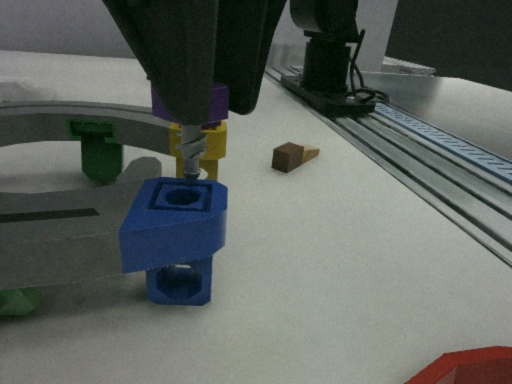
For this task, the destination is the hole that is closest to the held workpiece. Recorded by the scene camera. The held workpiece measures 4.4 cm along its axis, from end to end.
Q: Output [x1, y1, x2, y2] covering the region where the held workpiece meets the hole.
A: [110, 90, 250, 230]
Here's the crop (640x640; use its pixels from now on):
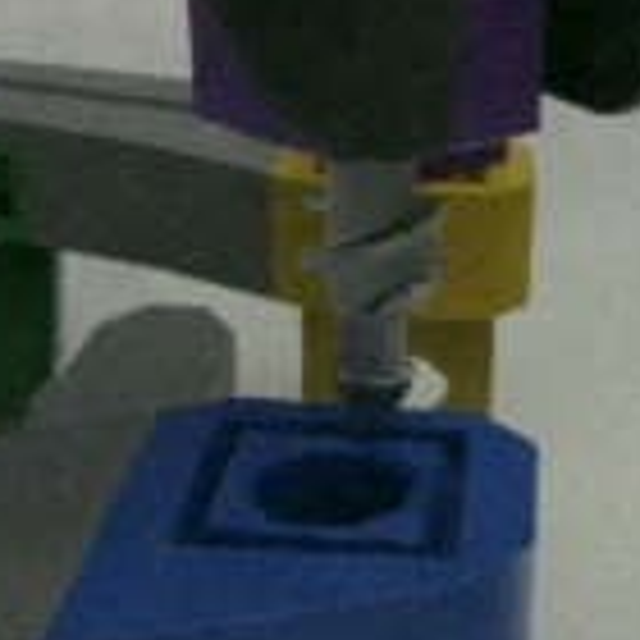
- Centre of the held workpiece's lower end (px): [373, 399]
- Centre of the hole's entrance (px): [328, 481]
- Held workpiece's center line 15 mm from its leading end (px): [372, 224]
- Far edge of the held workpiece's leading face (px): [373, 384]
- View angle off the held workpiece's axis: 66 degrees
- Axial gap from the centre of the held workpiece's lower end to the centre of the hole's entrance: 1.7 mm
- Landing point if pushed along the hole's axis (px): [373, 418]
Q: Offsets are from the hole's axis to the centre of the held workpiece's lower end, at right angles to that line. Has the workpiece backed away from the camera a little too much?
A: Yes
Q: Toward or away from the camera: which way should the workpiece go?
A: Toward the camera
